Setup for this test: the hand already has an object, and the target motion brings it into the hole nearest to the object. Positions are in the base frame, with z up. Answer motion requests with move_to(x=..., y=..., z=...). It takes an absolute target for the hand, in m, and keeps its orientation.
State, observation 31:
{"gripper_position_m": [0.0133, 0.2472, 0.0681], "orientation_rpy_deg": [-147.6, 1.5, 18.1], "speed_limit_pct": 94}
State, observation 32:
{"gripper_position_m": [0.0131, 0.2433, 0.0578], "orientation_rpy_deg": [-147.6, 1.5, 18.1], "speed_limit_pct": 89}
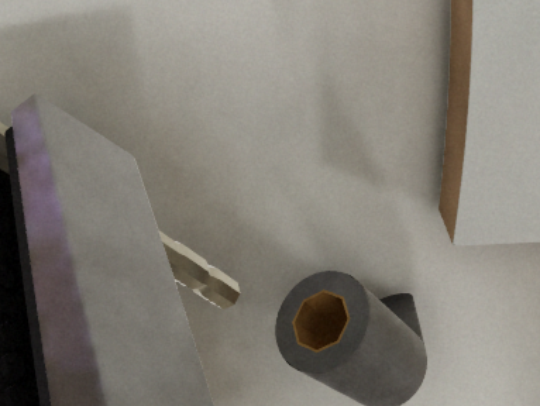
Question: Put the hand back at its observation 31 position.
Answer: move_to(x=0.0133, y=0.2472, z=0.0681)
